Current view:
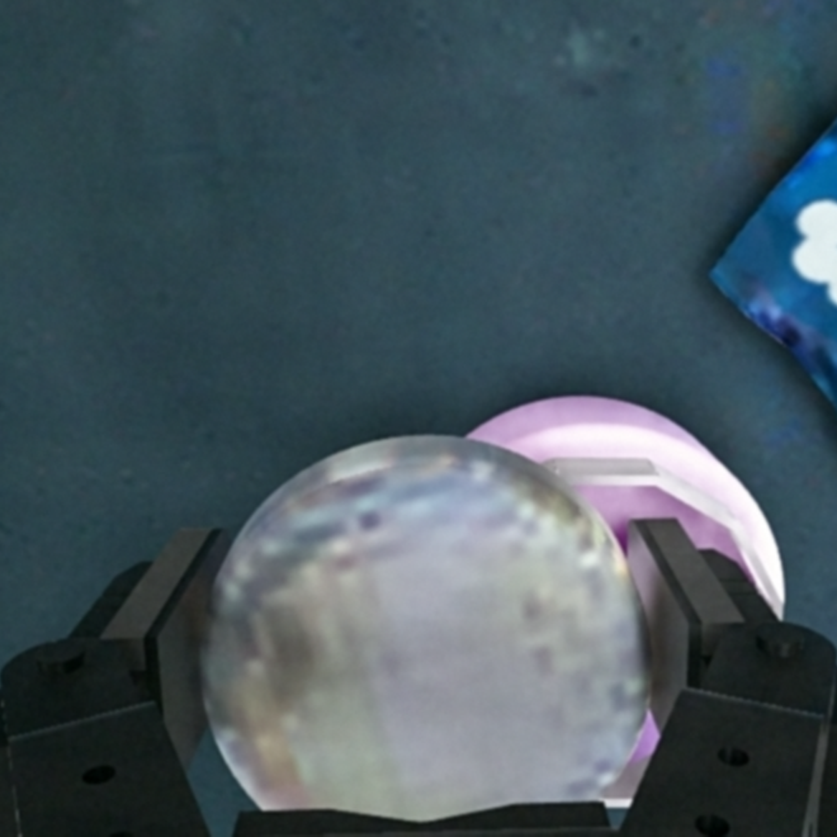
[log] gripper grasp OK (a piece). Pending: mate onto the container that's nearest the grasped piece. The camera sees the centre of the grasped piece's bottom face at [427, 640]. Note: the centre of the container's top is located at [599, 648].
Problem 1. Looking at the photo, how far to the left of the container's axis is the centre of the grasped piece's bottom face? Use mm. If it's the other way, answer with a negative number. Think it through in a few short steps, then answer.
Leading end at [427, 640], container at [599, 648]
Gap along the axis ≈ 4.0 mm
Pushed straight on, it lands at [428, 627]
Its miss has a component of 166.0 px left
Scale that way ≈ 6.93 px/mm
Offset = 166.0 / 6.93 = 24.0 mm
Answer: +24.0

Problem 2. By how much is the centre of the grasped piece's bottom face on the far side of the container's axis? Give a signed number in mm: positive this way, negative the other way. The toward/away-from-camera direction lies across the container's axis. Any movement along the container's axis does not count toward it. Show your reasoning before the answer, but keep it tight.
Leading end at [427, 640], container at [599, 648]
Gap along the axis ≈ 4.0 mm
Pushed straight on, it lands at [428, 627]
Its miss has a component of 48.5 px to the near side
Scale that way ≈ 6.33 px/mm
Offset = 48.5 / 6.33 = 7.7 mm
Answer: -7.7
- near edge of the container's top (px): [575, 474]
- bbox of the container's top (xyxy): [416, 474, 780, 808]
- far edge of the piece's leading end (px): [461, 826]
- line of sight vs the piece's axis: 29 degrees
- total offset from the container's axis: 25.1 mm
